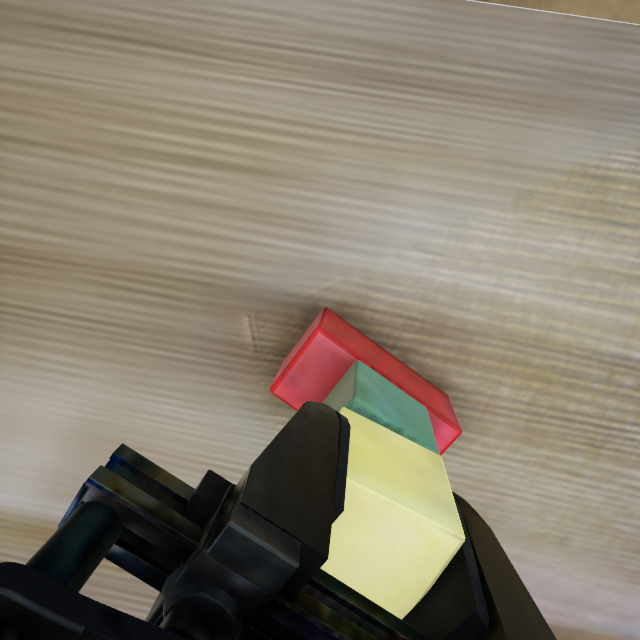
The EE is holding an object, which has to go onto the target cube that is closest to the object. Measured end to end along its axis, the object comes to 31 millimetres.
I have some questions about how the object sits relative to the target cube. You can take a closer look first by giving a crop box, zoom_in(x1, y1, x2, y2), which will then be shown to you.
zoom_in(270, 280, 570, 580)
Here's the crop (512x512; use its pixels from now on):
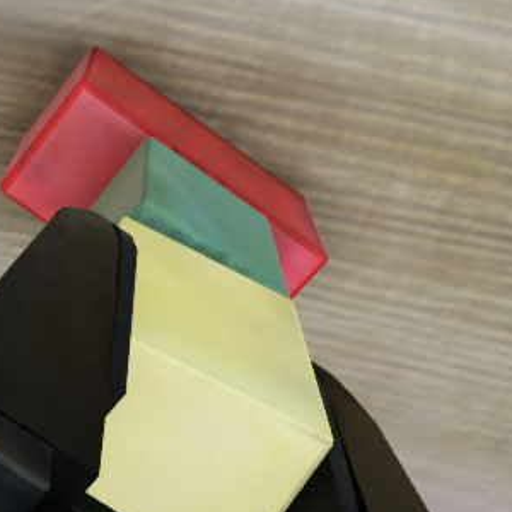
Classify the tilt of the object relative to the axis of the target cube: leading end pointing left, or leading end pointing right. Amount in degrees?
0°
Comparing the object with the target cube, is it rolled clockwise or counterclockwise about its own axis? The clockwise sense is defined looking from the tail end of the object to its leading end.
counterclockwise
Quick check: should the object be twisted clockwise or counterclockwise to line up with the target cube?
clockwise
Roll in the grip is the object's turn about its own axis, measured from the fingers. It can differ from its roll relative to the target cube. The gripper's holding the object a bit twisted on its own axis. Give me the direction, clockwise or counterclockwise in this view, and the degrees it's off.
Counterclockwise, 7°
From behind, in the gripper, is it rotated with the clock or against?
against
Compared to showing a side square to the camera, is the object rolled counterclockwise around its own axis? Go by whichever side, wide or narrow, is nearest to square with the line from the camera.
no
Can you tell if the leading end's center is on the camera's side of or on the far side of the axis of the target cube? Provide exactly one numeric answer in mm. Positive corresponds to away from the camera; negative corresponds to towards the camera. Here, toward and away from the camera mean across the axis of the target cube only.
-0.8
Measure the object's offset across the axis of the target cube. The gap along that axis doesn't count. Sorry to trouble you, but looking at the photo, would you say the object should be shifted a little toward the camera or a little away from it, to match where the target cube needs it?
away
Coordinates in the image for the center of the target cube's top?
(164, 316)
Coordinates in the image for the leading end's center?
(164, 330)
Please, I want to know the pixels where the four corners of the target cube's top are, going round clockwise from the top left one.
(145, 197), (295, 302), (181, 425), (38, 328)
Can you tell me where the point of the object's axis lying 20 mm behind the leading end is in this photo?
(164, 417)
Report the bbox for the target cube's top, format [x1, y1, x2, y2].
[38, 197, 295, 425]
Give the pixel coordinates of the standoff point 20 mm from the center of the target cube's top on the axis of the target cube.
(163, 397)
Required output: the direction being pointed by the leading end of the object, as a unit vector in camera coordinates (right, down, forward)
[0.09, -0.25, 0.96]
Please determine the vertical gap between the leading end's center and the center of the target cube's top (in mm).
5.2
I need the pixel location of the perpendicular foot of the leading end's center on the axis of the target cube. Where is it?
(163, 334)
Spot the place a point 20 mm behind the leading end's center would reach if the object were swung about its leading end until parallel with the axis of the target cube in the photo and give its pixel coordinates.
(163, 419)
